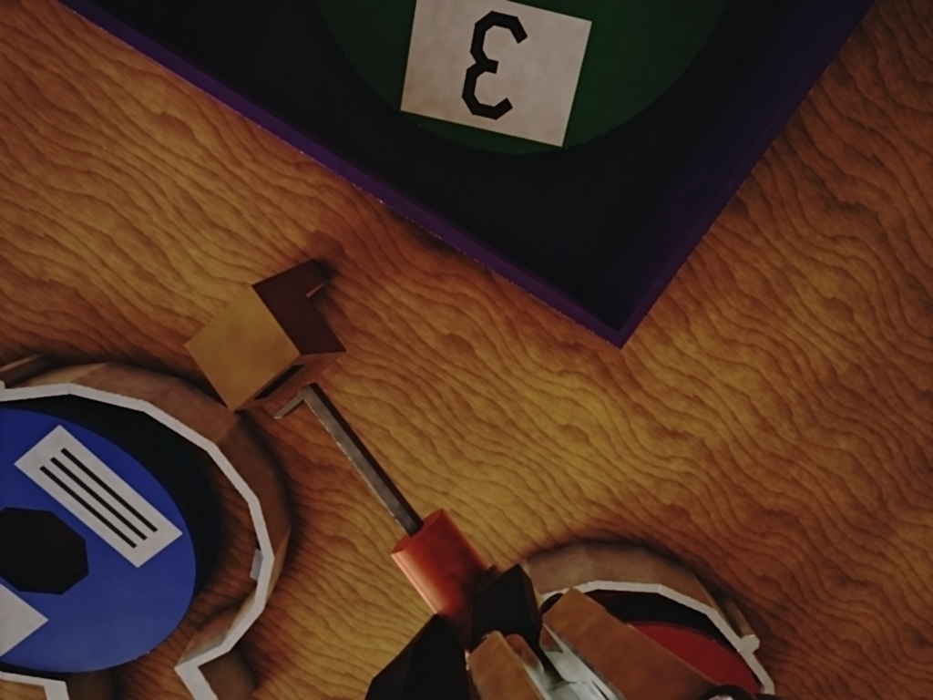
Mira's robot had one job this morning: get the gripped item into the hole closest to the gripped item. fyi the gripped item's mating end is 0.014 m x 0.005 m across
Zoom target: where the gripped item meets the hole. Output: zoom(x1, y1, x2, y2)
zoom(210, 320, 440, 550)
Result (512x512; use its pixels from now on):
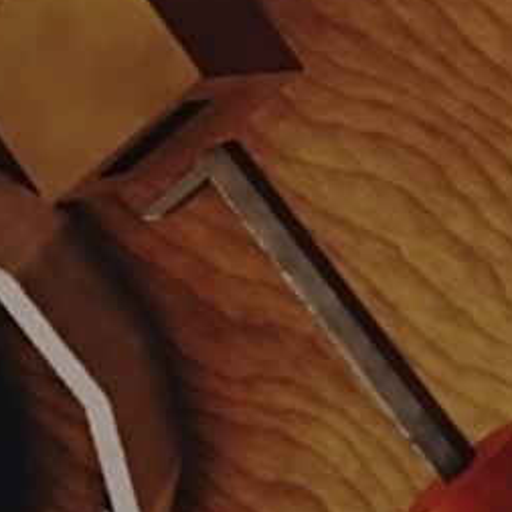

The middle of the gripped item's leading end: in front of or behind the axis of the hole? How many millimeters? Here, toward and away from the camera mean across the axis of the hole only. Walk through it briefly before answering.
Leading end at (187, 174), hole at (155, 138)
Gap along the axis ≈ 5.4 mm
Pushed straight in, it lands at (163, 139)
Its miss has a component of 5.5 px away from the viewer
Scale that way ≈ 1.99 px/mm
Offset = 5.5 / 1.99 = 2.8 mm
Final answer: 2.8 mm behind

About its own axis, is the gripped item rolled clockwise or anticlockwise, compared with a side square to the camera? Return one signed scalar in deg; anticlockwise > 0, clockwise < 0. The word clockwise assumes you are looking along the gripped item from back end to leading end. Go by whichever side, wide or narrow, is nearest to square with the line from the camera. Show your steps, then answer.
Across its leading end, its midline runs from (146, 207) to (229, 139)
Square to the camera, that would run from (138, 208) to (234, 140)
So it's rolled about 24° anticlockwise
Final answer: 24

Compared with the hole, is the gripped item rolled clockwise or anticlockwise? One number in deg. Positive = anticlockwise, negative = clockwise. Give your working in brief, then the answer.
Across its leading end, its midline runs from (146, 207) to (229, 139)
Matched to the hole, that would run from (148, 207) to (227, 140)
So it's rolled about 3° clockwise
Final answer: -3
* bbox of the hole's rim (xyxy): [95, 99, 213, 178]
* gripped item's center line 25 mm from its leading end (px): (307, 332)
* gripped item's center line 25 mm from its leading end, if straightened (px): (302, 335)
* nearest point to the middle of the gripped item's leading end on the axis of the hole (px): (179, 173)
